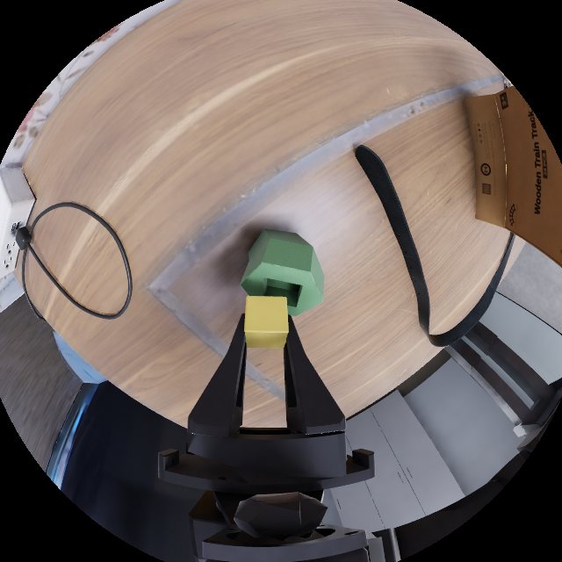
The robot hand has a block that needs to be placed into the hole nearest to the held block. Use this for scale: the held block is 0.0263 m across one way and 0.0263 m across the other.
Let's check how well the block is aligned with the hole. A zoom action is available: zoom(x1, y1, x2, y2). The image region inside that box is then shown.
zoom(210, 230, 330, 350)
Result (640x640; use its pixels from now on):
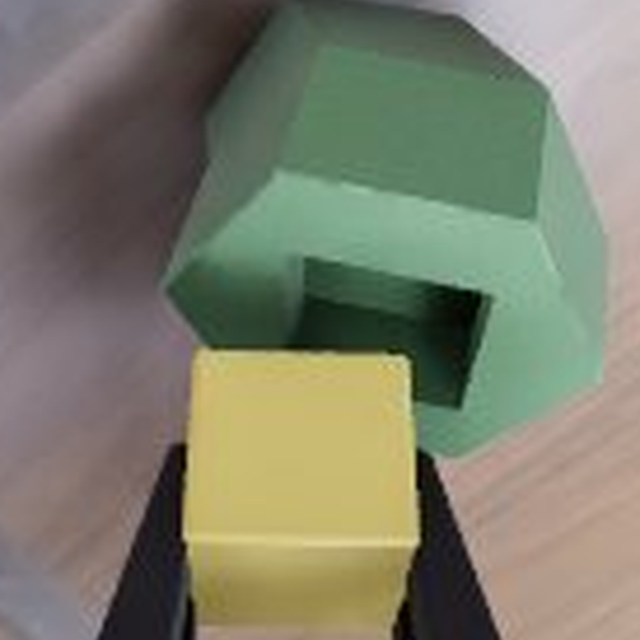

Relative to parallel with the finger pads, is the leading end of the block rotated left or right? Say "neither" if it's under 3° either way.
neither

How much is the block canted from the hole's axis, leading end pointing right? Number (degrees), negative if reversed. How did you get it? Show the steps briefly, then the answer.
Leading end at [298, 407]
20 mm back along its center line: [298, 543]
If it were straight, that would be at [263, 539]
The difference has a component of 34.3 px right
At about 8.19 px/mm, that's 34.3 / 8.19 = 4.2 mm
Its rear end leans asin(4.2 / 20) = 12° that way, so its leading end points left
Final answer: -12

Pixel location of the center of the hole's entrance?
[379, 337]

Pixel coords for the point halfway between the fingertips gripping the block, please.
[299, 465]

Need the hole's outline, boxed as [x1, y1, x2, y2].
[279, 252, 495, 411]

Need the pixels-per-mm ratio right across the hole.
7.2

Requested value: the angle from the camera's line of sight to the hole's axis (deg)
53°

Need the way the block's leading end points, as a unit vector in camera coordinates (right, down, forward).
[-0.04, -0.77, 0.64]

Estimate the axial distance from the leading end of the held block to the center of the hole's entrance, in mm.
14.2 mm

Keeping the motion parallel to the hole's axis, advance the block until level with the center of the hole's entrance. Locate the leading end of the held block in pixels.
[320, 324]
